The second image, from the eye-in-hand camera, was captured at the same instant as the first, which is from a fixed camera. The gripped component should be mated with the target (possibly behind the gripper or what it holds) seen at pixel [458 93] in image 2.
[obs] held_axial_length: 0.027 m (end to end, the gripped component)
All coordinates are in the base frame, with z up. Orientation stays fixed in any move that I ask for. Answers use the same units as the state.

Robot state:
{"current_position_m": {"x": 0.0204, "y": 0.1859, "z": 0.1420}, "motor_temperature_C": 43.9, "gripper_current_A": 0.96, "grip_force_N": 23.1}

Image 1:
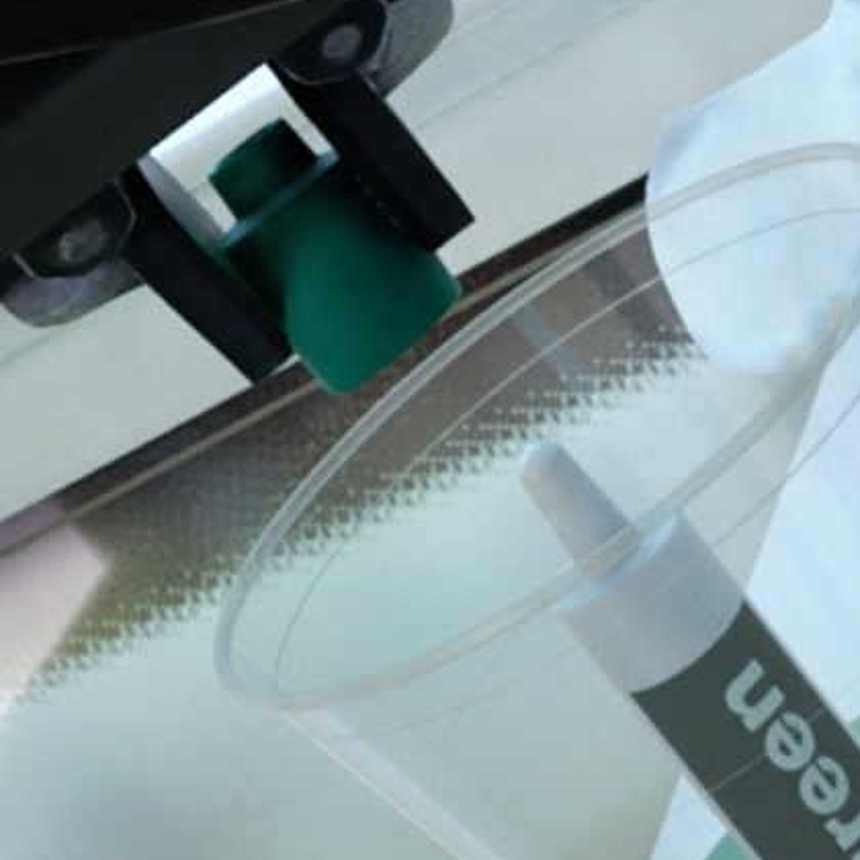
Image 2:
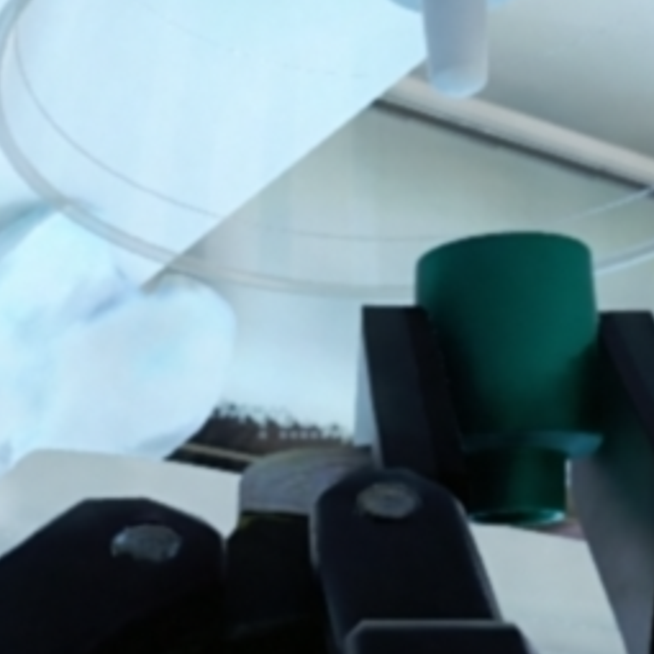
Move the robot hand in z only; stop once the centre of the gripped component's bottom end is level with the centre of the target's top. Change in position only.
{"x": 0.0000, "y": 0.0000, "z": -0.0172}
